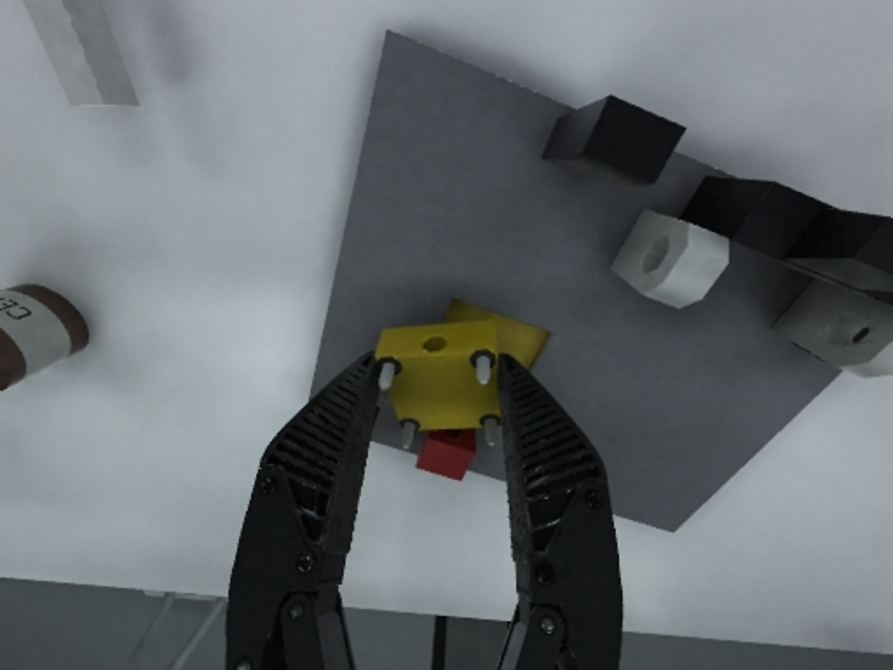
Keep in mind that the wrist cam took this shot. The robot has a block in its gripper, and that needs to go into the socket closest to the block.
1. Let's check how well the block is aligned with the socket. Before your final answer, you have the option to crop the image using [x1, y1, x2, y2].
[300, 120, 650, 470]
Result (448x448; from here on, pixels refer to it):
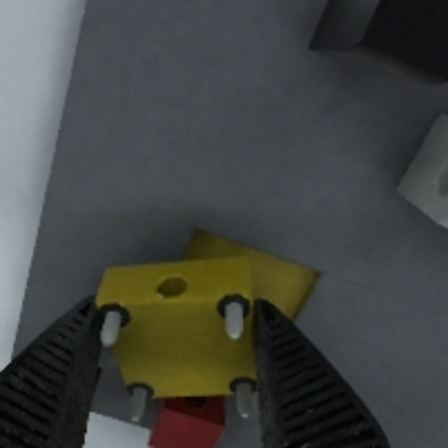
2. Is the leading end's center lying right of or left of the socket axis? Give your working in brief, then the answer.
Leading end at (186, 312), socket at (233, 306)
Gap along the axis ≈ 6.9 mm
Pushed straight in, it lands at (187, 302)
Its miss has a component of 45.8 px left
Scale that way ≈ 2.75 px/mm
Offset = 45.8 / 2.75 = 16.7 mm
=> Left
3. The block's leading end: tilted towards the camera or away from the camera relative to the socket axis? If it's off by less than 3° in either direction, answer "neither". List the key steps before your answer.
Leading end at (186, 312)
30 mm back along its center line: (180, 381)
If it were straight, that would be at (180, 365)
The difference has a component of 16.7 px away from the camera
At about 2.7 px/mm, that's 16.7 / 2.7 = 6.2 mm
Its tail end leans asin(6.2 / 30) = 12° that way, so its leading end points towards the camera
=> Towards
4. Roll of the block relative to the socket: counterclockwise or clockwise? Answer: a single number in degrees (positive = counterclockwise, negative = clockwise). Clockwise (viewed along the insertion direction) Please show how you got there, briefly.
Across its leading end, its midline runs from (123, 316) to (252, 307)
Matched to the socket, that would run from (123, 293) to (246, 329)
So it's rolled about 27° counterclockwise
=> 27
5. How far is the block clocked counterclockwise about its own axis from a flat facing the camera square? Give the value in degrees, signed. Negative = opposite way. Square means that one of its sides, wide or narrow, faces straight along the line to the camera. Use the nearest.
13
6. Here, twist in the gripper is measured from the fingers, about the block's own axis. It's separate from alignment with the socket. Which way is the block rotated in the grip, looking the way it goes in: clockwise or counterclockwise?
counterclockwise
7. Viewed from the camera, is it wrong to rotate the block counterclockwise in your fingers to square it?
Yes
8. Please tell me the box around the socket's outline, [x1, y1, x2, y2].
[151, 226, 323, 375]
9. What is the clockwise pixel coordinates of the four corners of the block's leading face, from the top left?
(107, 266), (247, 254), (256, 352), (137, 359)
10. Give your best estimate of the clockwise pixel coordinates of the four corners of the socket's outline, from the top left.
(193, 226), (323, 272), (267, 375), (151, 337)
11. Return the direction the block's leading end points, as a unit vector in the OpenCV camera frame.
[0.07, -0.62, 0.78]
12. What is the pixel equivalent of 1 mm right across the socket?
2.8
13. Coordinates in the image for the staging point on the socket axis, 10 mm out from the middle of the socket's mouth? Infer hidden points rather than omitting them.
(234, 321)
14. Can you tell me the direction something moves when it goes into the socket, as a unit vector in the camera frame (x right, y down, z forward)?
[0.06, -0.45, 0.89]
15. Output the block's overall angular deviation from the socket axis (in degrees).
12°
